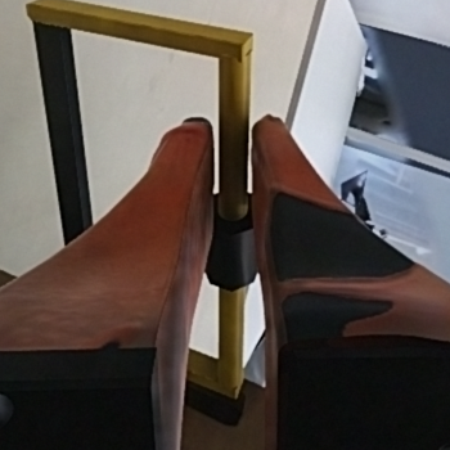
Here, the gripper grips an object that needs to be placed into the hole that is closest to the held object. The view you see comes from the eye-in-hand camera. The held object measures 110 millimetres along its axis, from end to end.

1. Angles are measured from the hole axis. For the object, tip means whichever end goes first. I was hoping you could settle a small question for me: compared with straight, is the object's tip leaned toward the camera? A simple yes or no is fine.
Yes

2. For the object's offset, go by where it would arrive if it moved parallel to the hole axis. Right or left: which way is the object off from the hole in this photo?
It's off to the right.

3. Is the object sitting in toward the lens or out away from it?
out

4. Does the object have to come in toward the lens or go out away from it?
in
